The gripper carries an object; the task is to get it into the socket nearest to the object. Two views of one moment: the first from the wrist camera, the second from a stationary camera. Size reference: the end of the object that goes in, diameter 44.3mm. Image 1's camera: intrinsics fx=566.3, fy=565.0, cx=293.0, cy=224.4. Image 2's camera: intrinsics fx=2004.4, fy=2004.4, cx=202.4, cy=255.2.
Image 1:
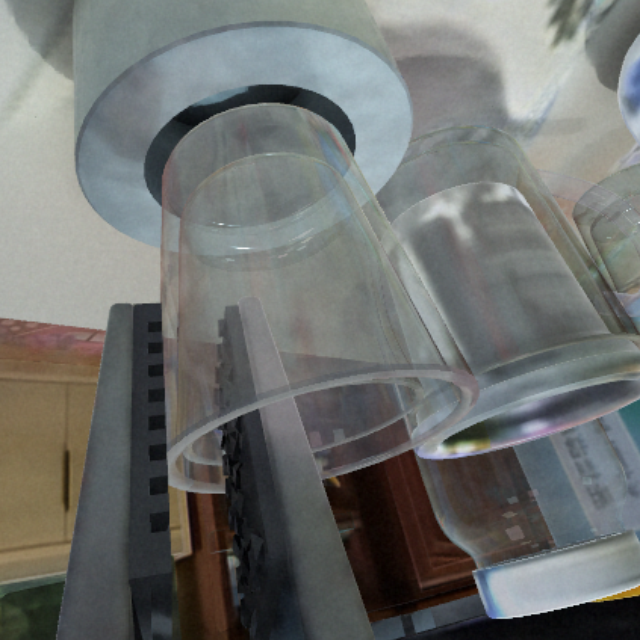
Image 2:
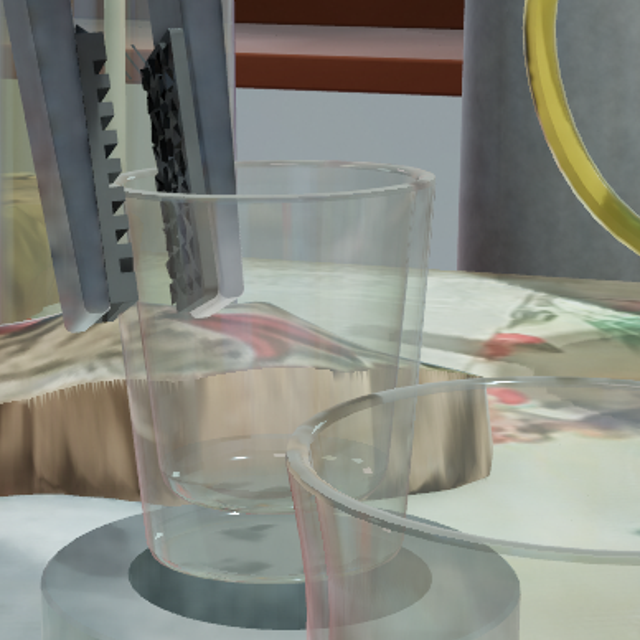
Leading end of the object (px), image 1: (256, 172)
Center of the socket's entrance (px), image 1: (253, 166)
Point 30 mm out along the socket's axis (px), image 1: (283, 289)
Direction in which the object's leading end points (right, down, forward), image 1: [-0.22, -0.78, 0.59]
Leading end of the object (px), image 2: (275, 548)
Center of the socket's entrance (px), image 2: (279, 572)
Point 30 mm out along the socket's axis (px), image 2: (281, 377)
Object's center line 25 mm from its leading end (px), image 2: (272, 384)
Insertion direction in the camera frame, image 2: [0.00, 0.98, 0.20]
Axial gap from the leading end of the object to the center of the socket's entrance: 3.1 mm
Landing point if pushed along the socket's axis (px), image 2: (275, 568)
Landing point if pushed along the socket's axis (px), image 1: (253, 160)
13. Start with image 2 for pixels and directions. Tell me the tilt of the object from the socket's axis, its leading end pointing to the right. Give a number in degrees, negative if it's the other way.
1
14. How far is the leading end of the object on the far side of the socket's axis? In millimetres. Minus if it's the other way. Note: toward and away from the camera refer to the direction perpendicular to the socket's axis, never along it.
1.7
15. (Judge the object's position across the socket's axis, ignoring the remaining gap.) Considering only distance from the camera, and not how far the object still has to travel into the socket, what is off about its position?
It is too far from the camera
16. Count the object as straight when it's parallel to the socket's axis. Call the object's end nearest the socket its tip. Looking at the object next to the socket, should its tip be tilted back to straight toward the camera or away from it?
Its tip should be tilted back away from the camera.
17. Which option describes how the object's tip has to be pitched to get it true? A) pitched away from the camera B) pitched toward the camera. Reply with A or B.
A
